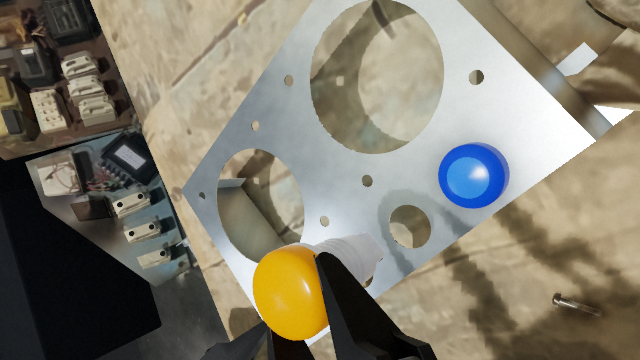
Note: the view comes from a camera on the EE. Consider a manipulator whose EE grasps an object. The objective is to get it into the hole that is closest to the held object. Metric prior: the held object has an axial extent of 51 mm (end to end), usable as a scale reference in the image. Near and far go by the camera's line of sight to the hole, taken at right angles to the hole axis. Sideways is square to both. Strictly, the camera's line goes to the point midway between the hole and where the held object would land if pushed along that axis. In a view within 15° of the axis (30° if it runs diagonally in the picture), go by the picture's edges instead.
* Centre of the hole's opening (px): [409, 226]
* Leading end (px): [366, 251]
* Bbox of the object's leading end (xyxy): [346, 229, 388, 273]
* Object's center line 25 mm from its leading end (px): [329, 272]
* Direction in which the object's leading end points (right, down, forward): [0.58, -0.14, 0.80]
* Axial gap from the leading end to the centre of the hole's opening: 50 mm
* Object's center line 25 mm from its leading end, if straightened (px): [330, 273]
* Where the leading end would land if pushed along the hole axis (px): [416, 221]

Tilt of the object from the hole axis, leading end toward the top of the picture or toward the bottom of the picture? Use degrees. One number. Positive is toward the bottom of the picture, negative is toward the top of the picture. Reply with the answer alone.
1.2

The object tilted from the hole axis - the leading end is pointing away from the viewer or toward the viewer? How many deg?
0.4 deg toward

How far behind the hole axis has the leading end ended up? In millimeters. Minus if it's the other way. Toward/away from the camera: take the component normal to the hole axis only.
-5

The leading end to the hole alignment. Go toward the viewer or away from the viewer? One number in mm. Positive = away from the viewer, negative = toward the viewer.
5

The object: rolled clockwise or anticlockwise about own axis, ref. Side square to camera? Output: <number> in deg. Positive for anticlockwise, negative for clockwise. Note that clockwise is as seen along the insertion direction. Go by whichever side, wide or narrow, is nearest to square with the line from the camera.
10.9
